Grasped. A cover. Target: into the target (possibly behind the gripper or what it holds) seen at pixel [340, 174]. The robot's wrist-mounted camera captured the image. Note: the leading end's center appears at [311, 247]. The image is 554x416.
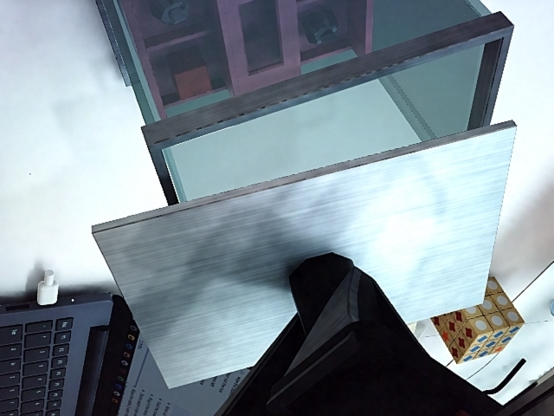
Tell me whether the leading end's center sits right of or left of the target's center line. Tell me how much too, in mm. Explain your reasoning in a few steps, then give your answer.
Leading end at [311, 247], target at [340, 174]
Gap along the axis ≈ 22.2 mm
Pushed straight in, it lands at [286, 196]
Its miss has a component of 58.0 px left
Scale that way ≈ 2.95 px/mm
Offset = 58.0 / 2.95 = 19.7 mm
So: left, 19.7 mm
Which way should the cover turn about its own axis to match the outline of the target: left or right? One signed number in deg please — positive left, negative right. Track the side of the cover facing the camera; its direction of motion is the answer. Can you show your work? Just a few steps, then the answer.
Across its leading end, its midline runs from [155, 287] to [460, 208]
Matched to the target, that would run from [155, 287] to [460, 208]
So it's rolled about 0°
So: 0
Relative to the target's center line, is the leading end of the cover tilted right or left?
right
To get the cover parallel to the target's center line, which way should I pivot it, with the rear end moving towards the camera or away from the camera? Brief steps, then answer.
If it were straight, the cover would be seen about 59° from end-on
It's seen about 51° from end-on
Its rear end leans 59 - 51 = 8° towards the camera, so its leading end points away from the camera
So: away
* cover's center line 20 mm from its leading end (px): [328, 296]
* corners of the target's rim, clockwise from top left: [163, 149], [502, 39], [465, 192], [207, 285]
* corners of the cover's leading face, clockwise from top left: [124, 214], [471, 127], [452, 272], [180, 345]
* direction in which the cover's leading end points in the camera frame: [-0.23, -0.70, 0.68]
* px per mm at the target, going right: 3.0
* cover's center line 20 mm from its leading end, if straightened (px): [336, 298]
